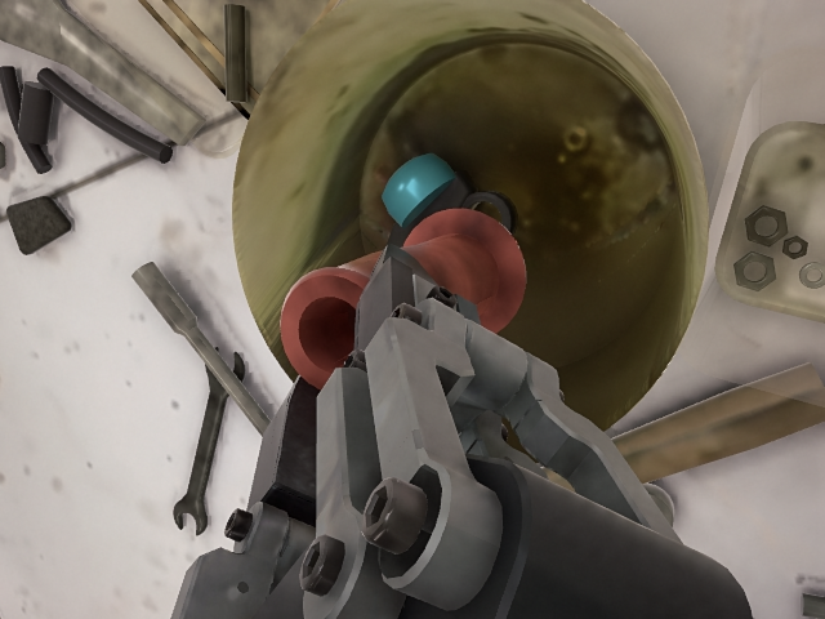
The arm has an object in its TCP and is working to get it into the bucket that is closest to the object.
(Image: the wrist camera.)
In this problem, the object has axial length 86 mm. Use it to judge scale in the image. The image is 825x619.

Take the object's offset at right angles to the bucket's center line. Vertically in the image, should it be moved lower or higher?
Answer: Higher
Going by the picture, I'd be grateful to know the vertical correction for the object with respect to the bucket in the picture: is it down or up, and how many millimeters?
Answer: Up, 14.1 mm
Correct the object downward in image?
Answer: No
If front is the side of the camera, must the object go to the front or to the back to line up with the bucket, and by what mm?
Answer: To the back, 4.2 mm.
